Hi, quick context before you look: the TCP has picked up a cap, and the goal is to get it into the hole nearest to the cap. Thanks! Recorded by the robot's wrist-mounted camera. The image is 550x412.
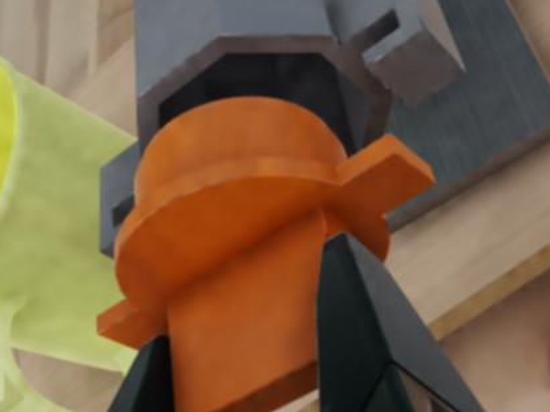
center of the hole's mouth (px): [264, 134]
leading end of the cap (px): [240, 165]
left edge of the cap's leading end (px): [140, 181]
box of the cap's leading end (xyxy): [138, 93, 338, 225]
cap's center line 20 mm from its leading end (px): [253, 255]
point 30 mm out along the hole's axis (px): [284, 258]
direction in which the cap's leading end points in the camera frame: [-0.15, -0.77, 0.62]
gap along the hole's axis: 9.7 mm
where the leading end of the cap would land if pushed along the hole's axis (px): [235, 128]
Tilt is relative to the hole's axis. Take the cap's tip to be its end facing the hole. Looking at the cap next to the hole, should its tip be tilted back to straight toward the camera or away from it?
Its tip should be tilted back away from the camera.
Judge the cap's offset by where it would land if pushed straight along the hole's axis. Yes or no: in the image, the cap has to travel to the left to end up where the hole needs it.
No
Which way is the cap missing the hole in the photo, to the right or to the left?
It's missing it to the left.
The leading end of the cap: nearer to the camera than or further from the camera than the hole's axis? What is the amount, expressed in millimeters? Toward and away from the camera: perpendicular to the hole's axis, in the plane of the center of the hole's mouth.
2.8 mm nearer
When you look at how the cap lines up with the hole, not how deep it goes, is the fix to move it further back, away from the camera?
Yes
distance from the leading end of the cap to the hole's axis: 6.1 mm
